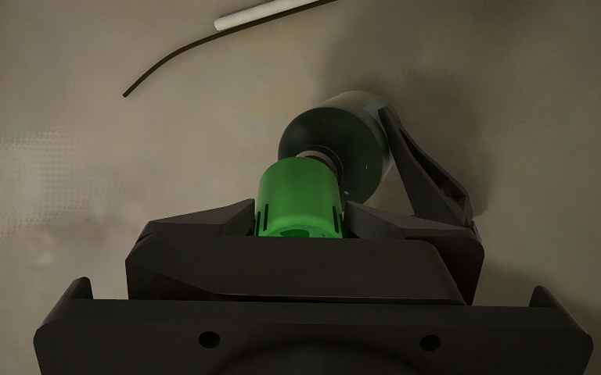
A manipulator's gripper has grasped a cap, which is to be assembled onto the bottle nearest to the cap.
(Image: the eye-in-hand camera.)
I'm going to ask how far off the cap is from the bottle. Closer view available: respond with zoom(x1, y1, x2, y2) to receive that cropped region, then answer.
zoom(210, 100, 350, 240)
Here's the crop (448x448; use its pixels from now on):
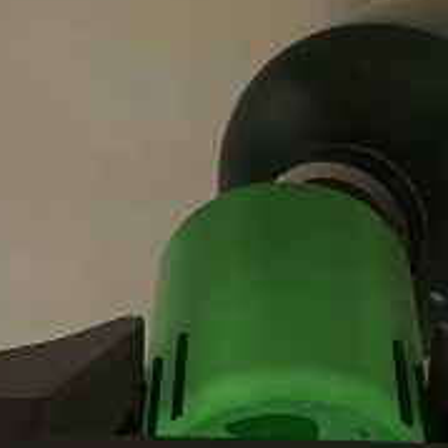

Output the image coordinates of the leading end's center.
(283, 289)

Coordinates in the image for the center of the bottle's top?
(328, 243)

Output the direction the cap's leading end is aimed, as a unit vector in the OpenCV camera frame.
[-0.01, -0.57, 0.82]

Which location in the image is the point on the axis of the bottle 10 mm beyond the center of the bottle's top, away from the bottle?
(306, 262)

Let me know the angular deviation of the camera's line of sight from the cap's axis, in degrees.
35 deg

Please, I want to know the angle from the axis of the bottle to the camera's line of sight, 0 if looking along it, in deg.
26 deg

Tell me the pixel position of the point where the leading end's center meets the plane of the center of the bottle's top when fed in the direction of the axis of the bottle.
(328, 248)

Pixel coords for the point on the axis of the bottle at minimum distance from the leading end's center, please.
(282, 283)

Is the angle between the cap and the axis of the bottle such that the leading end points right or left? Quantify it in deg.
Left, 20 deg

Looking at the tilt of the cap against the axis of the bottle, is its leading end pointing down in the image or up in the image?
Up

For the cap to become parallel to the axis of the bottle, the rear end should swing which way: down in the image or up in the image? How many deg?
Up, 16 deg

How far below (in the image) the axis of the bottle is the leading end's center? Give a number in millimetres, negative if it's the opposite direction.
0.8

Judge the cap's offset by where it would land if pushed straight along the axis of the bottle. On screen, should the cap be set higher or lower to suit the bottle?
higher

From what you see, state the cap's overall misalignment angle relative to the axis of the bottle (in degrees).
26 deg
